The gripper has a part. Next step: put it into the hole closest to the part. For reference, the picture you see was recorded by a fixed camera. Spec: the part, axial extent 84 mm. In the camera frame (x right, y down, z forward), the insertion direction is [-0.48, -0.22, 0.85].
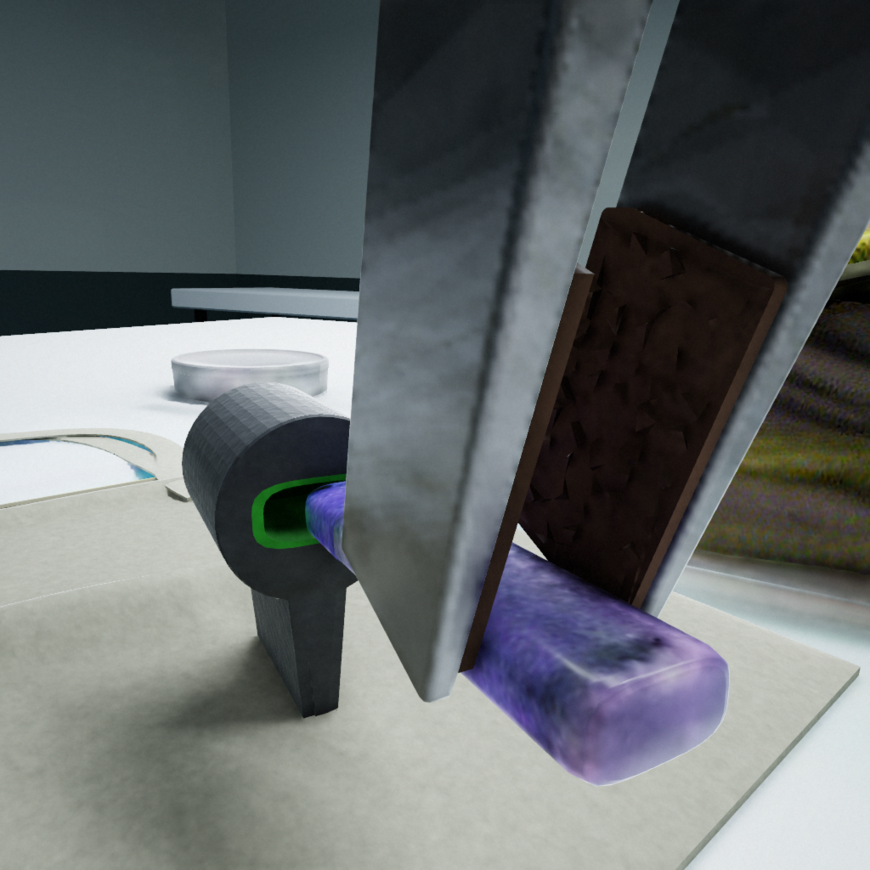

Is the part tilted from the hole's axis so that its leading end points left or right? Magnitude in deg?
0°

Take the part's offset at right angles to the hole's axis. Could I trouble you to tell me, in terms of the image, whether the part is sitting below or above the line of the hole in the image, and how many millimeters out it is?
Above, 2 mm

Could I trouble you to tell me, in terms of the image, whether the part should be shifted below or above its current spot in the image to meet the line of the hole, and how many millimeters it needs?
Below, 2 mm

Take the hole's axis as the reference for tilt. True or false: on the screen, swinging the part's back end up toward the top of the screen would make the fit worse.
True

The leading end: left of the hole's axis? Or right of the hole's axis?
right

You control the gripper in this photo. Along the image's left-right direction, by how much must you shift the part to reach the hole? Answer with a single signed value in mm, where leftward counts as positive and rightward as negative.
+6 mm

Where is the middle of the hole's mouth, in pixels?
[316, 510]

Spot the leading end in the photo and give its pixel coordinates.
[349, 503]

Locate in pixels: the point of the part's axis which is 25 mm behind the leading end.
[402, 539]

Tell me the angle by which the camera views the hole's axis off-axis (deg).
27

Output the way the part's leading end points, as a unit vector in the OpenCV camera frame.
[-0.48, -0.16, 0.86]

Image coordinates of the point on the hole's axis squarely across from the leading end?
[321, 515]

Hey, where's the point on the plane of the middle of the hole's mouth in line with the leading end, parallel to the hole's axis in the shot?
[344, 498]
